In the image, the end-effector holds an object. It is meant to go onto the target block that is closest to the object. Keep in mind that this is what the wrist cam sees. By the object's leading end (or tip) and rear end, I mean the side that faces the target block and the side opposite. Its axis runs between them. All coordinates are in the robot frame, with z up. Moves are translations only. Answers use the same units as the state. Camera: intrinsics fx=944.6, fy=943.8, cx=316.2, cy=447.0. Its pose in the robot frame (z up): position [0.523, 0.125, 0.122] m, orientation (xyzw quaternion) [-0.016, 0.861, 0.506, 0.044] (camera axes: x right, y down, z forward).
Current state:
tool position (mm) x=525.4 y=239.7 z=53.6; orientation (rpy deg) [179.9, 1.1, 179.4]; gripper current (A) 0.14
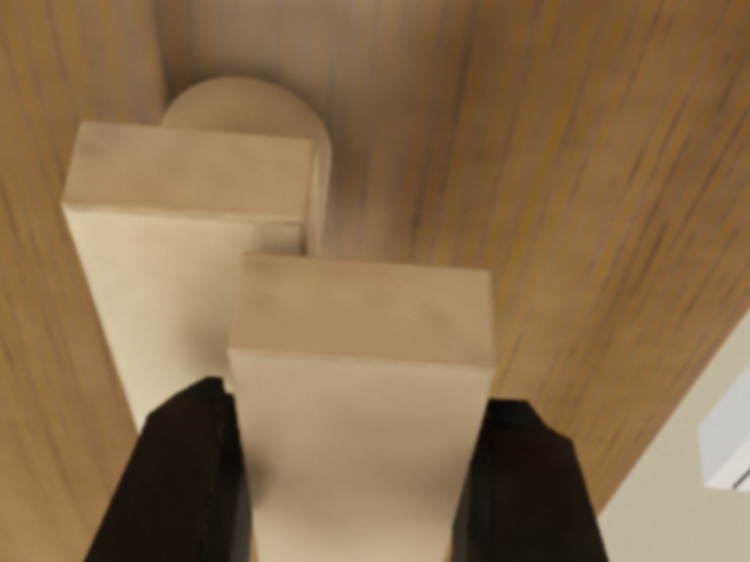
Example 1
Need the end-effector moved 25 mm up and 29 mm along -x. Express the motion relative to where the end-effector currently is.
x=-29.0 y=0.0 z=25.0
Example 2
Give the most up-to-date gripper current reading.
0.14 A
